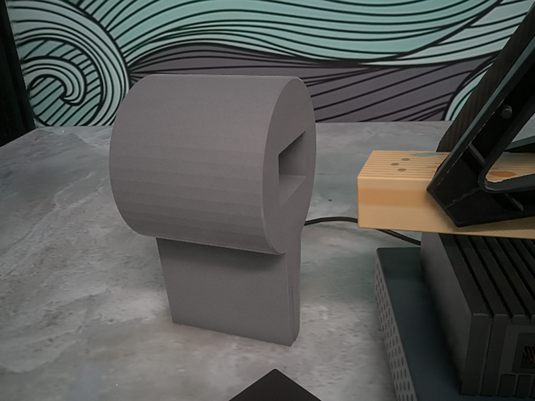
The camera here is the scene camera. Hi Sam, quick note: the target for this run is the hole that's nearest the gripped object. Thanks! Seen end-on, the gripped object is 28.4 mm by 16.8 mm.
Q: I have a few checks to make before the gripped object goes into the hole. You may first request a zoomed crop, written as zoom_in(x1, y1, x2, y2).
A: zoom_in(240, 110, 480, 350)
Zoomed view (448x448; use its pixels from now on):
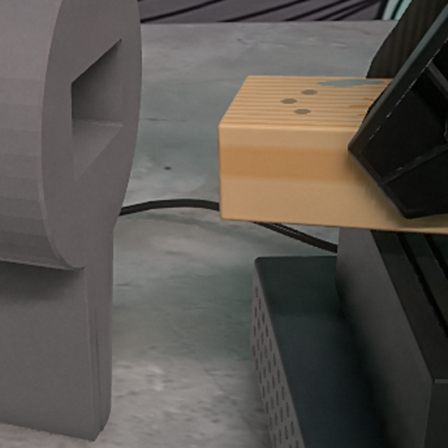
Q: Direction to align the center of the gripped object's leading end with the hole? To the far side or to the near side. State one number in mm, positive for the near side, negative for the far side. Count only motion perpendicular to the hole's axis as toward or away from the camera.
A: 1.2
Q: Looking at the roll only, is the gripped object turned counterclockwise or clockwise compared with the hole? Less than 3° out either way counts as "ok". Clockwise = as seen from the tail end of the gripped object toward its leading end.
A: ok
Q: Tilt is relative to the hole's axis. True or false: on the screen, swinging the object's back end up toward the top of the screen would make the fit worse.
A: True
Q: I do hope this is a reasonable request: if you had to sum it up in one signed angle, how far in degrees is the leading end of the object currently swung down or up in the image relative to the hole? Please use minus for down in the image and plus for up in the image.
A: -3.1°
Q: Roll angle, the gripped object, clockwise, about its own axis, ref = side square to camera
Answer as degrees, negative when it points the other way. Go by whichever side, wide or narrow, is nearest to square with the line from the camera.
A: -20.3
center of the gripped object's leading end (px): [233, 143]
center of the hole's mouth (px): [99, 107]
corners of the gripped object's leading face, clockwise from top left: [246, 74], [247, 159], [218, 221], [216, 124]
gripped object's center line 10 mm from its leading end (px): [292, 145]
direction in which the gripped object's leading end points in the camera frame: [-0.93, -0.05, 0.35]
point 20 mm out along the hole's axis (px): [208, 115]
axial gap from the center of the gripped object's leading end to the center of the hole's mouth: 24.5 mm
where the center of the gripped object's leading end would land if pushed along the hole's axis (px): [98, 131]
